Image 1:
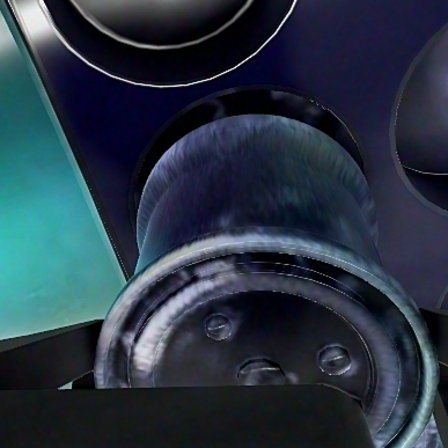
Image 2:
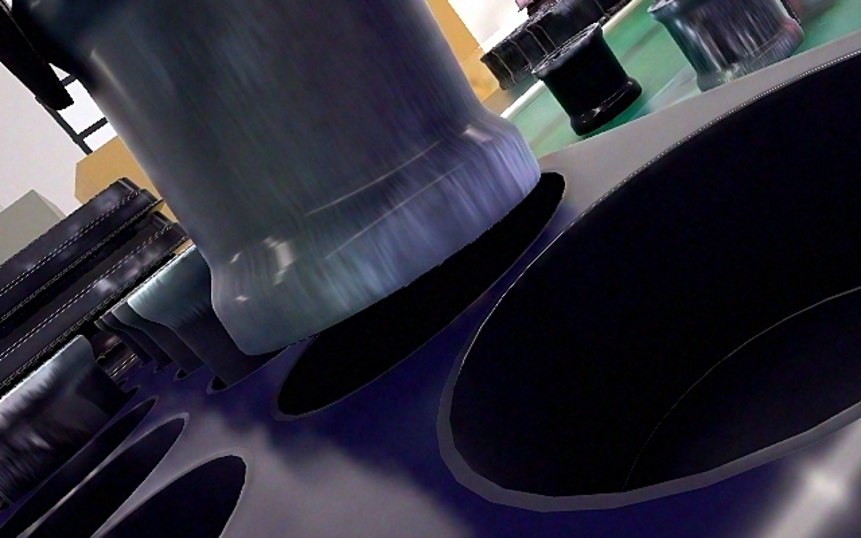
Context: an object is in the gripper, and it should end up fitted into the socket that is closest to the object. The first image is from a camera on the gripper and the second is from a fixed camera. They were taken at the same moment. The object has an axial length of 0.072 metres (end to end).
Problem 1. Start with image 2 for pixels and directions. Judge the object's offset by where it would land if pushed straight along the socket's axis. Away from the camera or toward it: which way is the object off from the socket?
away

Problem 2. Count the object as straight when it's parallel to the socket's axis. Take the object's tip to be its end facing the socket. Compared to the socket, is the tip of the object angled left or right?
Left.

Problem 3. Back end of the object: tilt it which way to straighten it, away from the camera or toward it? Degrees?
Toward the camera, 2°
